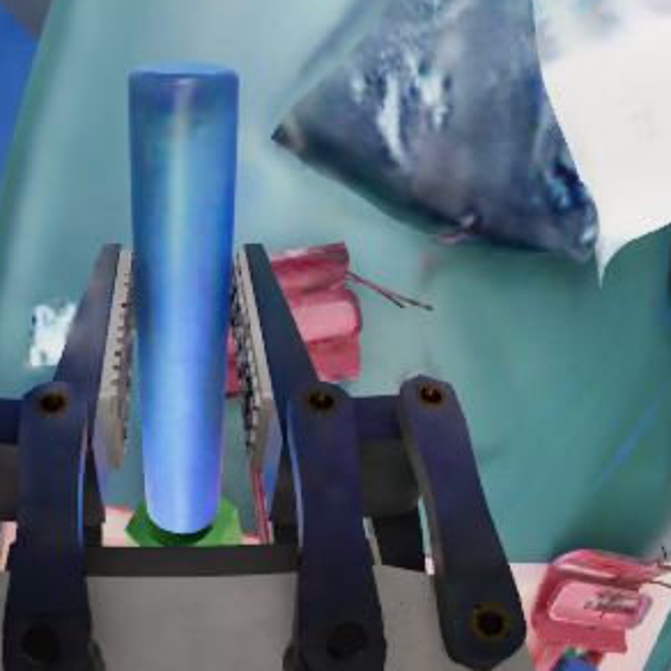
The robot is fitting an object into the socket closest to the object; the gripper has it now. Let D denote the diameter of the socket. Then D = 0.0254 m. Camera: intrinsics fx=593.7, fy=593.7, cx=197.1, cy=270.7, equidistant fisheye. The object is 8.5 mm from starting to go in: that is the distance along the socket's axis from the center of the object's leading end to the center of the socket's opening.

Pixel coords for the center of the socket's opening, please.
(179, 519)
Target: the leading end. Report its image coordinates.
(183, 508)
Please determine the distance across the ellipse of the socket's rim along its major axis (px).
72 px
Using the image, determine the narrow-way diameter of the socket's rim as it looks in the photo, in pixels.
54 px
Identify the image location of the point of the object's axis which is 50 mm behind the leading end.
(182, 398)
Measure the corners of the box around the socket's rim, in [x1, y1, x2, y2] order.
[144, 492, 215, 547]
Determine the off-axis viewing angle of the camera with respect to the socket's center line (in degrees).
39°
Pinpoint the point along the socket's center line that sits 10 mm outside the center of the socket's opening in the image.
(174, 501)
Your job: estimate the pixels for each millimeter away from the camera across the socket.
2.1
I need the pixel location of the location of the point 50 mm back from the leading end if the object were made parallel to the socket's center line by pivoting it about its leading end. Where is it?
(154, 400)
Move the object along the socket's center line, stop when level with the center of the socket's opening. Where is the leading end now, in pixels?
(187, 523)
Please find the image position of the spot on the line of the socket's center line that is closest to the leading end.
(175, 504)
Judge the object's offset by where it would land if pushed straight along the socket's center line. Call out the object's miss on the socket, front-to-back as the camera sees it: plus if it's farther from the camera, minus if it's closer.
-2.8 mm
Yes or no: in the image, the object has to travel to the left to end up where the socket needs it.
Yes
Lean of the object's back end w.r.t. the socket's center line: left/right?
right
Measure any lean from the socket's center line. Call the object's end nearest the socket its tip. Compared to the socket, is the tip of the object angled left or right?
Left.
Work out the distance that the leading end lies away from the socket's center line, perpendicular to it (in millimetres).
3.6 mm
